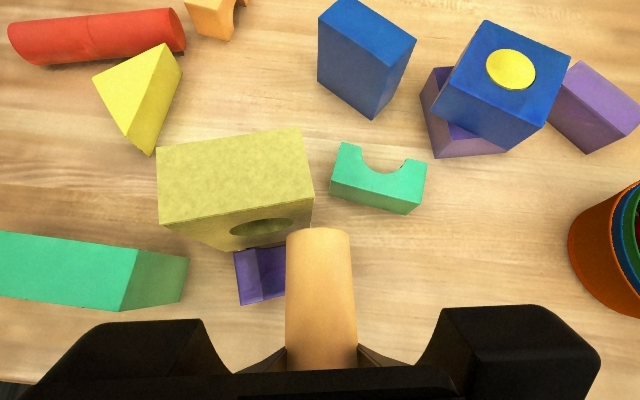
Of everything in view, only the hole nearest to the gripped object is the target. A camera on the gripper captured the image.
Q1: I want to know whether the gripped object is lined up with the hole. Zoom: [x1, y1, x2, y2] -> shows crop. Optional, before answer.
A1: [150, 120, 430, 400]
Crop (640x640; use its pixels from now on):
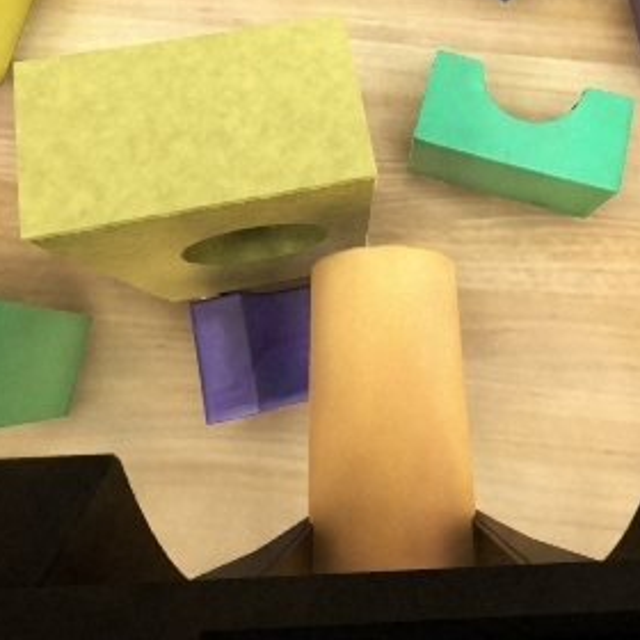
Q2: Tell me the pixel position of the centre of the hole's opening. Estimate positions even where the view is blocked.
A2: (256, 245)
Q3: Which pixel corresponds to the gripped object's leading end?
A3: (382, 267)
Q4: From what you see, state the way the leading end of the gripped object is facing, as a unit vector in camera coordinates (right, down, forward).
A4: [-0.03, -0.91, 0.41]
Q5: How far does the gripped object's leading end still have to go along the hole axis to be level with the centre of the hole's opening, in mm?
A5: 14.3 mm
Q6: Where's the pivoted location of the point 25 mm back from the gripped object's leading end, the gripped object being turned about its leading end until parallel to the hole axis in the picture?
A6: (402, 361)
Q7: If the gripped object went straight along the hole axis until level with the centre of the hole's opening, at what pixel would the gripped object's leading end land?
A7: (371, 216)
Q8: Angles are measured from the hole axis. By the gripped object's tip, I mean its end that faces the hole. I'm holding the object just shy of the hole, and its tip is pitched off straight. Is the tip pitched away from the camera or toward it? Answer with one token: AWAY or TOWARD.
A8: AWAY
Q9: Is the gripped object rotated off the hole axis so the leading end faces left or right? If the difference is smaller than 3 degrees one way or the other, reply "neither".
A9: Right
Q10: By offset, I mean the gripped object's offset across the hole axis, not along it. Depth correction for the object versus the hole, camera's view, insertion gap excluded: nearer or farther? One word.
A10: farther
